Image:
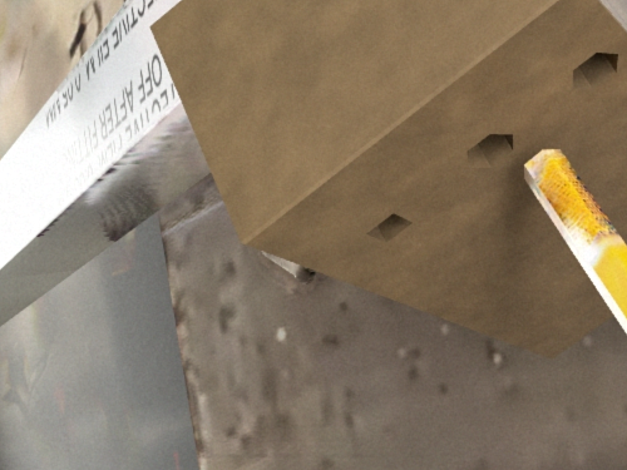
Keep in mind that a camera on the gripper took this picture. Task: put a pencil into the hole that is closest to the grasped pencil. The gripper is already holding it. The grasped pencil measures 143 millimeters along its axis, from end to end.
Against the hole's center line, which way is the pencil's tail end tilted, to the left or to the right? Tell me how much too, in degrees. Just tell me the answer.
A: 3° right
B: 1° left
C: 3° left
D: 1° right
A

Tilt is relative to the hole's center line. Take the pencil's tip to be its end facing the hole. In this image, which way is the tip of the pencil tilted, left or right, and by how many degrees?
Left, 3 degrees

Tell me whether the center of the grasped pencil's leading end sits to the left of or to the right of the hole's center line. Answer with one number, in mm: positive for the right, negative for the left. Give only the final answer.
6.7

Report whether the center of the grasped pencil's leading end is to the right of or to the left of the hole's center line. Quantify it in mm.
Right, 6.7 mm

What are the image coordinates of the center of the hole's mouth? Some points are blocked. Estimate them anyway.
[490, 151]

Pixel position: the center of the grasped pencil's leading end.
[542, 164]

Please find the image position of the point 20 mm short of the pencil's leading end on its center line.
[599, 249]

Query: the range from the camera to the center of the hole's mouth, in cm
20.0 cm

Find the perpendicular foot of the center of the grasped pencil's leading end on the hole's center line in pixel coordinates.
[508, 181]

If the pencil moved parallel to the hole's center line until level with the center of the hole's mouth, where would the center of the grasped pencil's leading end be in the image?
[524, 134]

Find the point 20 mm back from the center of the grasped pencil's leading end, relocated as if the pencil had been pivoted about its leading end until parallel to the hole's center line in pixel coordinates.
[595, 253]
